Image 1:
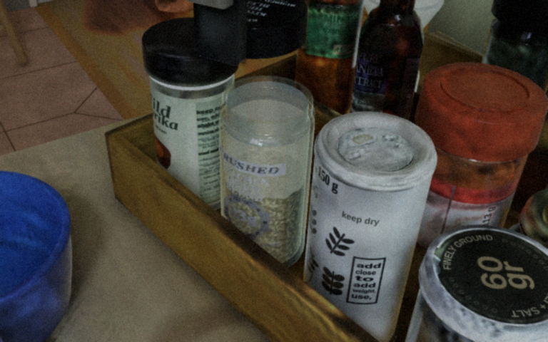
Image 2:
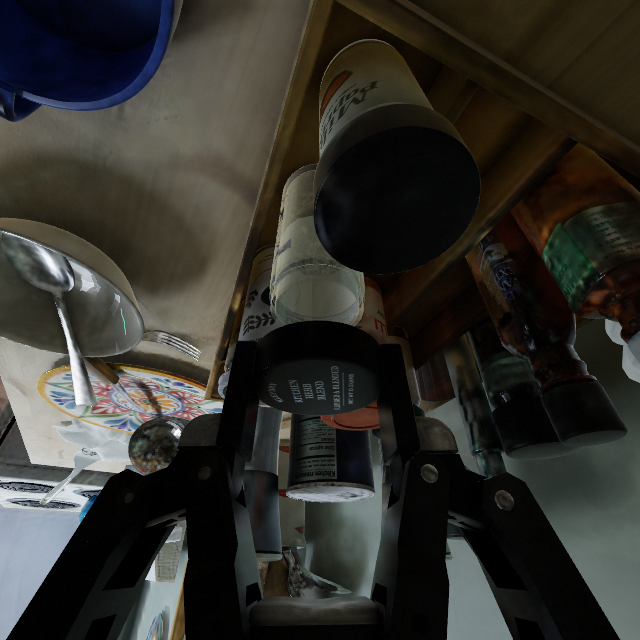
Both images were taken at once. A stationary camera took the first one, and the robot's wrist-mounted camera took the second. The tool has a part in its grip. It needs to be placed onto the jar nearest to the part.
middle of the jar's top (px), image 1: [267, 97]
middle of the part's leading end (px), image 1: [252, 34]
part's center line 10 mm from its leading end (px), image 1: [252, 13]
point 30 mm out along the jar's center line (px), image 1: [269, 40]
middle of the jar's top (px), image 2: [317, 311]
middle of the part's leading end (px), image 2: [318, 358]
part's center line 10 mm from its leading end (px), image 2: [318, 381]
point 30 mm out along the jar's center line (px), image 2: [316, 367]
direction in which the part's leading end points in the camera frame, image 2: [0.00, -0.79, 0.61]
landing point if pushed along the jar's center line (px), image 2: [318, 299]
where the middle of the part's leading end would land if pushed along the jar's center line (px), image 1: [251, 92]

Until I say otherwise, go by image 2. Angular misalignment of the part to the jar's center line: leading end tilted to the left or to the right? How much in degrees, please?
0.0°

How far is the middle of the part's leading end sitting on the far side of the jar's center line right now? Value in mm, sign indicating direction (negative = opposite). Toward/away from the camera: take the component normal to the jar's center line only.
-8.8

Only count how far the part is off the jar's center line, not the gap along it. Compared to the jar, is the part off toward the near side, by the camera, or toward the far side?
Toward the near side, 8.8 mm.
